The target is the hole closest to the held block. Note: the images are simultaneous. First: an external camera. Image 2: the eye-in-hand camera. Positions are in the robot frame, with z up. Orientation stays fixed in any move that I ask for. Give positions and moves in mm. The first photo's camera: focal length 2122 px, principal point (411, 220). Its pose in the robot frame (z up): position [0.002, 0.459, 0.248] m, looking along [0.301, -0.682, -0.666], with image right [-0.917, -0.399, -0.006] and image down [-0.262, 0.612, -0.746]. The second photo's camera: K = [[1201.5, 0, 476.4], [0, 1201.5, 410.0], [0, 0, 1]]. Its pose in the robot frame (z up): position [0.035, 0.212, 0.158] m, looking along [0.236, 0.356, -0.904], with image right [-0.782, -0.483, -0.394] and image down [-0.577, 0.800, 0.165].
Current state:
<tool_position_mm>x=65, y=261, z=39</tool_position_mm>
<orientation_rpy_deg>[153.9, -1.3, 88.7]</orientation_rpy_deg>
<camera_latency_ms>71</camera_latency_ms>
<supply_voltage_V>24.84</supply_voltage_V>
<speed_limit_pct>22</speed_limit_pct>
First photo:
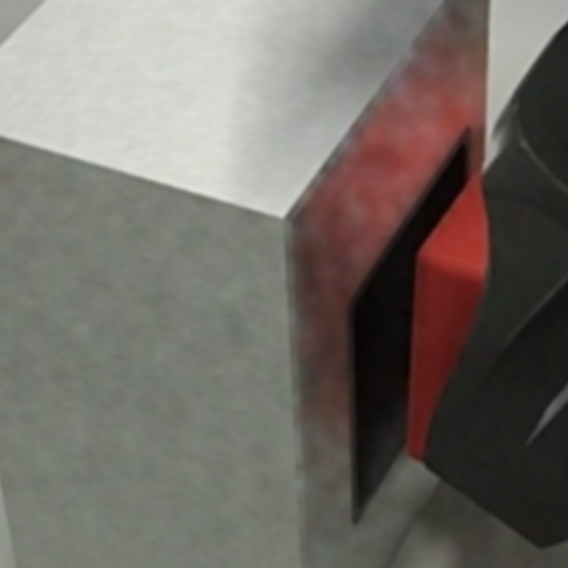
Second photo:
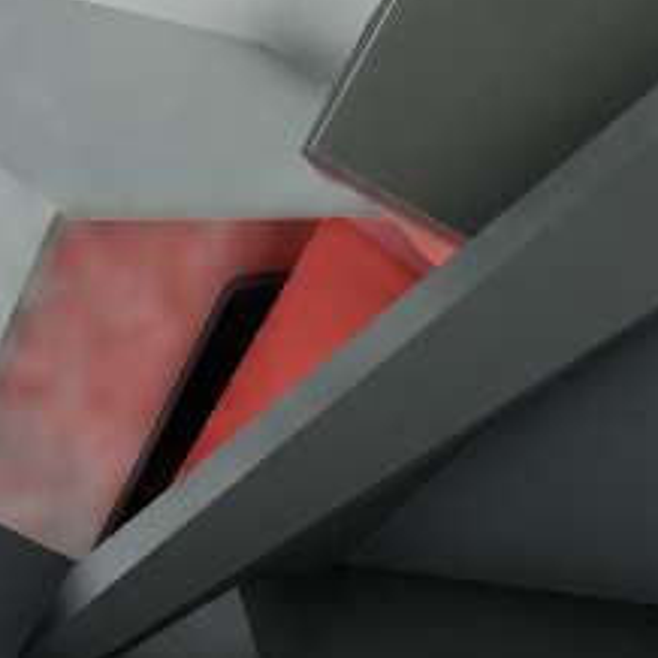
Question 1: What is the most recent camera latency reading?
71 ms

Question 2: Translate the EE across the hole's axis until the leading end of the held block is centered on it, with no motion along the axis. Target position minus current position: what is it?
x=0, y=11, z=0
